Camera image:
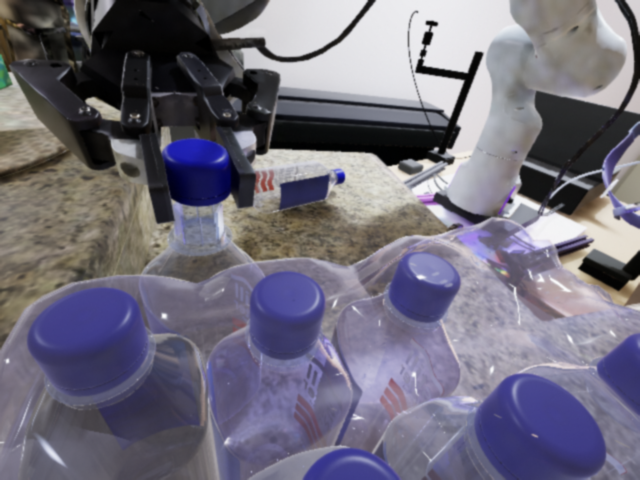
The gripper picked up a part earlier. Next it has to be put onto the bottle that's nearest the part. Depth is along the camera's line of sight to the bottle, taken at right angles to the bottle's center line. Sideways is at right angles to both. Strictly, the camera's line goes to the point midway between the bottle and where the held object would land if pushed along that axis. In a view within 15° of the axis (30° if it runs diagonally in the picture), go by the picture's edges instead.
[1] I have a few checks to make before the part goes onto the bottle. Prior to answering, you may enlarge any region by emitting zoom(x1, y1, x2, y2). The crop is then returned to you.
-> zoom(170, 130, 270, 230)
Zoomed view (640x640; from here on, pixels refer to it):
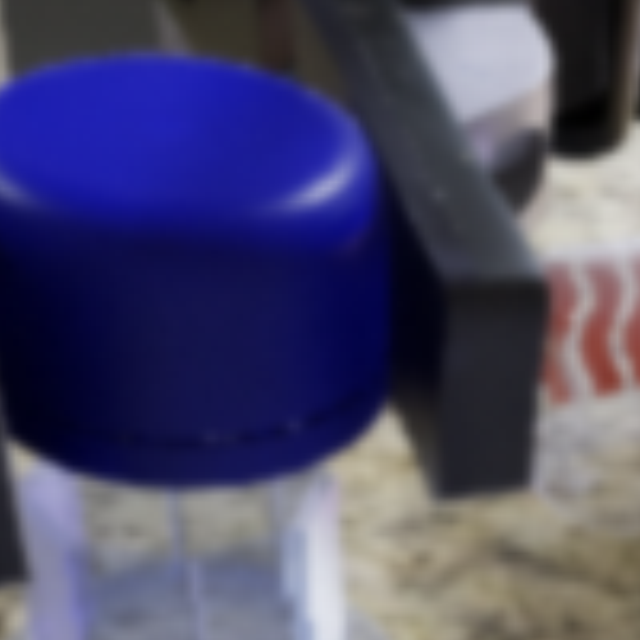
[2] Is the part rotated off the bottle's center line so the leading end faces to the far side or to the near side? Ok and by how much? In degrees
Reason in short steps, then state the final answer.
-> If it were straight, the part would be seen about 63° from end-on
It's seen about 57° from end-on
Its back end leans 63 - 57 = 6° to the near side, so its leading end points to the far side
Final answer: 6° to the far side
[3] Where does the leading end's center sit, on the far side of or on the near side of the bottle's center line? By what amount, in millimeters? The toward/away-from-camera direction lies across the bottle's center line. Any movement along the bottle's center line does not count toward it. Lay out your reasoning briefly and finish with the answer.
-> Leading end at (189, 380), bottle at (176, 484)
Gap along the axis ≈ 8.9 mm
Pushed straight on, it lands at (199, 482)
Its miss has a component of 1.2 px to the far side
Scale that way ≈ 6.46 px/mm
Offset = 1.2 / 6.46 = 0.2 mm
Final answer: 0.2 mm to the far side
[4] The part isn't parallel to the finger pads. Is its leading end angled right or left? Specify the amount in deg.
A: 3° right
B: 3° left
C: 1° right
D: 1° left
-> B
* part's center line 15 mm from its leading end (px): (175, 200)
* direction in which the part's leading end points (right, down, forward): [-0.19, 0.75, 0.64]
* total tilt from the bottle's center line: 5°
